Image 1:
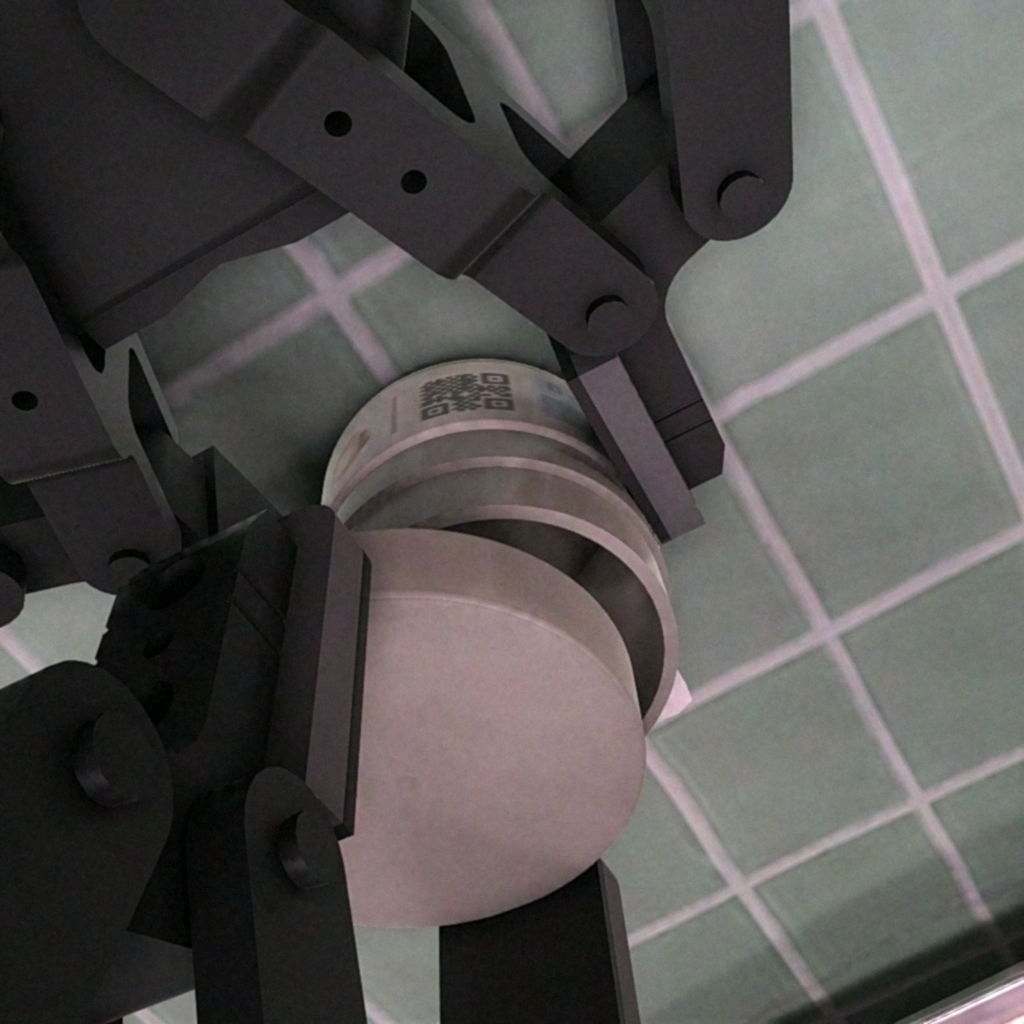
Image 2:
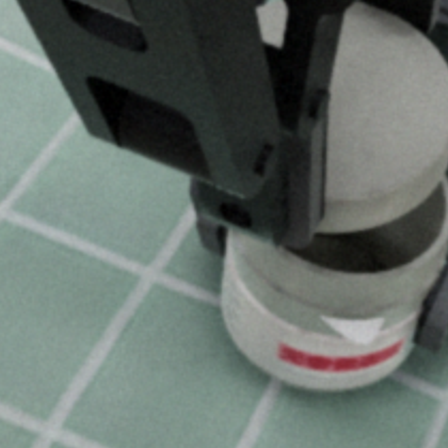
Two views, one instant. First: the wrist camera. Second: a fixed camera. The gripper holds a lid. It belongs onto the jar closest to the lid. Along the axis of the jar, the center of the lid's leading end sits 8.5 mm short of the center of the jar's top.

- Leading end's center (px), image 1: [408, 708]
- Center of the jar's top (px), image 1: [497, 667]
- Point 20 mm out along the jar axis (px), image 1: [509, 774]
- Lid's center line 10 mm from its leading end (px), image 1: [407, 773]
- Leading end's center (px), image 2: [326, 128]
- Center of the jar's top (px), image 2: [349, 192]
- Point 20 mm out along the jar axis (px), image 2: [365, 126]
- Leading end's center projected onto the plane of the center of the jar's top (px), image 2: [320, 156]
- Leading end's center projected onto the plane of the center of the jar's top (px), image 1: [408, 666]
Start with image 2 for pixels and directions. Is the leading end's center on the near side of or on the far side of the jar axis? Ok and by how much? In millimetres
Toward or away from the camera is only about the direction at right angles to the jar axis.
Far side, 8 mm
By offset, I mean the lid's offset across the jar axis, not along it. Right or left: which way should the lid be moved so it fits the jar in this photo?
right
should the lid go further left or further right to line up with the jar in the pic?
further right
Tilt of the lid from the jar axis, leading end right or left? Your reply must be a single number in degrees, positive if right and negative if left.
6
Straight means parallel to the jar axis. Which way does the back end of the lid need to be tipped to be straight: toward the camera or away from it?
The back end needs to be tipped away from the camera.
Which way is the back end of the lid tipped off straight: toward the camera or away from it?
The back end is tipped toward the camera.
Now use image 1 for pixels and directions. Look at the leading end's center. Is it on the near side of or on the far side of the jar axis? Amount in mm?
Near side, 1 mm
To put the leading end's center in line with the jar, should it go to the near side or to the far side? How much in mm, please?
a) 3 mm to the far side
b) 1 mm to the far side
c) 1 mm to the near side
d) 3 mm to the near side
b
